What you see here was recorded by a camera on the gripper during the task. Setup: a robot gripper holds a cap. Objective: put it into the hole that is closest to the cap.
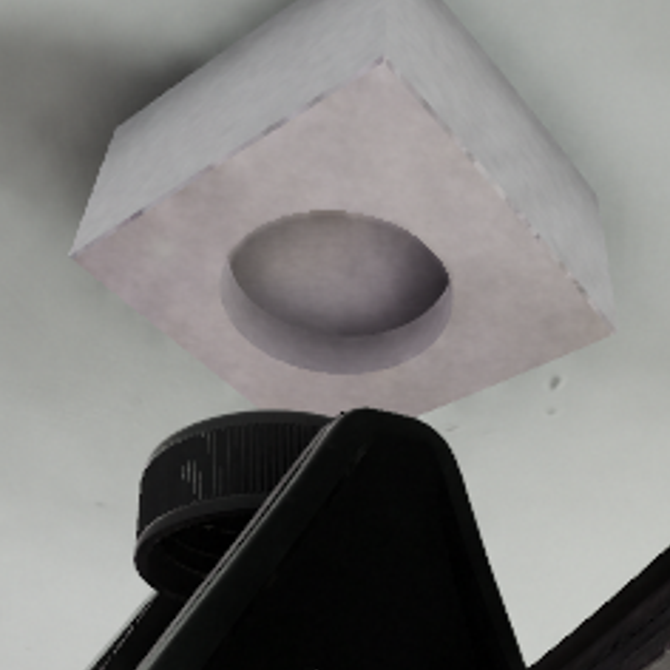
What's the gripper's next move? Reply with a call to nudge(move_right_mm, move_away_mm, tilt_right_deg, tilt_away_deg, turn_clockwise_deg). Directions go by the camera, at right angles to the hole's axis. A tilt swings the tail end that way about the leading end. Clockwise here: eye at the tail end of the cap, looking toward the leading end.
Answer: nudge(5.6, 2.5, -8, -5, 0)
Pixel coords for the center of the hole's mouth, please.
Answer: (335, 299)
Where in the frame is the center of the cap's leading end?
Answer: (268, 468)
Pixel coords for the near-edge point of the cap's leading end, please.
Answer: (276, 402)
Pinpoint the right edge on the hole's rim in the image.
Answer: (451, 313)
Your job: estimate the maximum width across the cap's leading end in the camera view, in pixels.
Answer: 249
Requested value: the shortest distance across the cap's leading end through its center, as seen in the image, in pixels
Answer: 119
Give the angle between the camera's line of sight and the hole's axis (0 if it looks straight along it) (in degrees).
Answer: 46
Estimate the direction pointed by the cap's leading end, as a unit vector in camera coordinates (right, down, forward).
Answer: [0.01, -0.79, 0.61]
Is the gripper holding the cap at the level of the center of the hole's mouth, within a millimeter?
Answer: no
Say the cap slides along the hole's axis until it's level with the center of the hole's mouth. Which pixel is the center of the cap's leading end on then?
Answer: (296, 281)
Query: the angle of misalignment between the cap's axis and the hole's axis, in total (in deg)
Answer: 10
